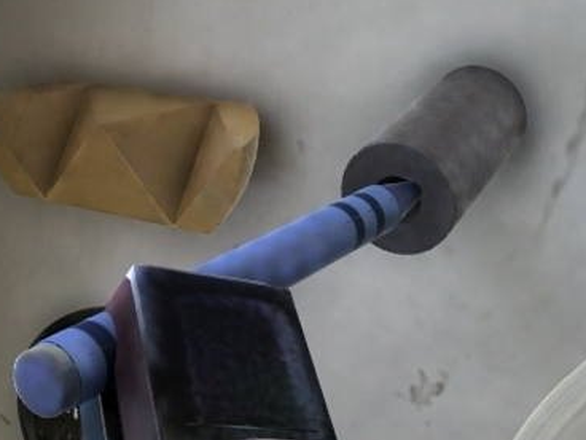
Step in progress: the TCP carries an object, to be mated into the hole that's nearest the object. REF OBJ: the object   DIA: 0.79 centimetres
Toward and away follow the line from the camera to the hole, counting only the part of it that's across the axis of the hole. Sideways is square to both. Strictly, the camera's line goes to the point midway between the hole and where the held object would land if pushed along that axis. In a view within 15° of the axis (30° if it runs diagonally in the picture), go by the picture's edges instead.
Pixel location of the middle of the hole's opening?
[396, 200]
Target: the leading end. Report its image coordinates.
[413, 190]
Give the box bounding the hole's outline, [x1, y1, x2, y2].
[372, 176, 420, 223]
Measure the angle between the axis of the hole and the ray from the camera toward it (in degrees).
32°
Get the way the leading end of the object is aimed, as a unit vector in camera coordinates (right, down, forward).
[0.53, -0.22, 0.82]
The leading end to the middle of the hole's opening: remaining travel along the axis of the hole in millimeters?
2.3 mm
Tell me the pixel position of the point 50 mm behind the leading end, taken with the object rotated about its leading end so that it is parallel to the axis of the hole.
[276, 340]
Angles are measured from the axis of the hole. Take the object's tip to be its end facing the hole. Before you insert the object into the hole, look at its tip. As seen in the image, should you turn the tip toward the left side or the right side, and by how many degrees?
The left side, 10 degrees
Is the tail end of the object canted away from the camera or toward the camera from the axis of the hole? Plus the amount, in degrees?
Toward, 1°
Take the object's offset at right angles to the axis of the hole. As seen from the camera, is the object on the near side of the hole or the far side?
near
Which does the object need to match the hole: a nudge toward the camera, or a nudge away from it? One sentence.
It needs a nudge away from the camera.
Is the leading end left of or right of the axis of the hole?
Right
